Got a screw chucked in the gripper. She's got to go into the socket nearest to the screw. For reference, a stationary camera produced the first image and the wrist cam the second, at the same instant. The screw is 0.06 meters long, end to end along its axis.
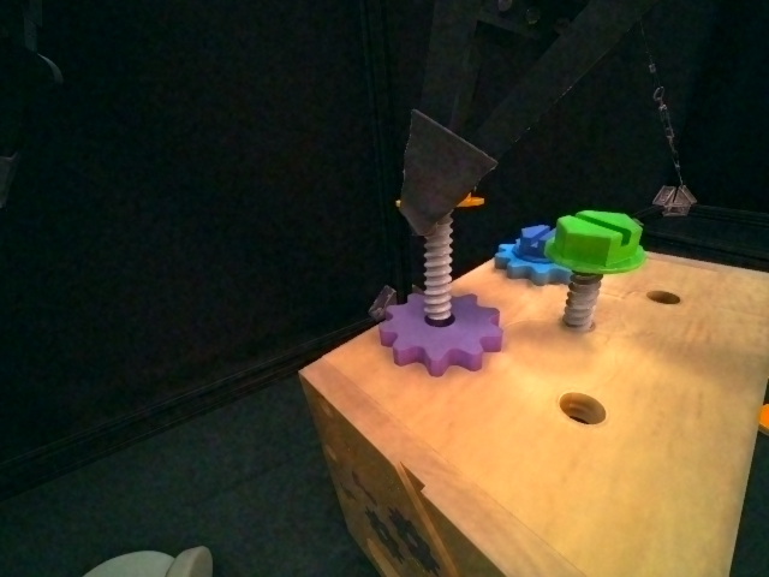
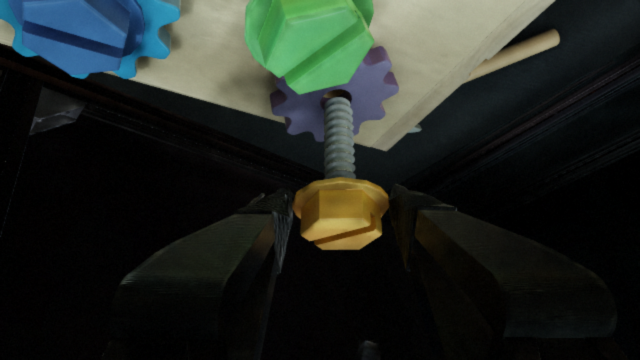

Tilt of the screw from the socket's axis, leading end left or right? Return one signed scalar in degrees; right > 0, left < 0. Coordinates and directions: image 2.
+10.4
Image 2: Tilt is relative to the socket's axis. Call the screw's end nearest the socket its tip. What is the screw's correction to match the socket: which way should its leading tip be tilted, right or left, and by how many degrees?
Left, 10.4 degrees
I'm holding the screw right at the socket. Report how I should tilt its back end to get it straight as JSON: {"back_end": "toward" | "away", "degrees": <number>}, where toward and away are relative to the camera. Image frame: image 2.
{"back_end": "away", "degrees": 3.1}
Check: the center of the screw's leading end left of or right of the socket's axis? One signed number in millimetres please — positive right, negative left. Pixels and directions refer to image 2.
+0.1
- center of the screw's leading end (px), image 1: (438, 315)
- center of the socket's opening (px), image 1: (439, 318)
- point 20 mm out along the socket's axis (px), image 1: (438, 277)
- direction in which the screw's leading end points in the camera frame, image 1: [0.04, 0.95, 0.30]
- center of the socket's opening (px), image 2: (336, 101)
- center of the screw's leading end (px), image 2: (337, 105)
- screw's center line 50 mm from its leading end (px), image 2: (339, 210)
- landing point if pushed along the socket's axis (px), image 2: (336, 102)
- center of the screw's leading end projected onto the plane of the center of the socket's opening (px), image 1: (438, 318)
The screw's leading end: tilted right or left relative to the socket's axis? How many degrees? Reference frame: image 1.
left, 2.1°
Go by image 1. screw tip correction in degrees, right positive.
2.1
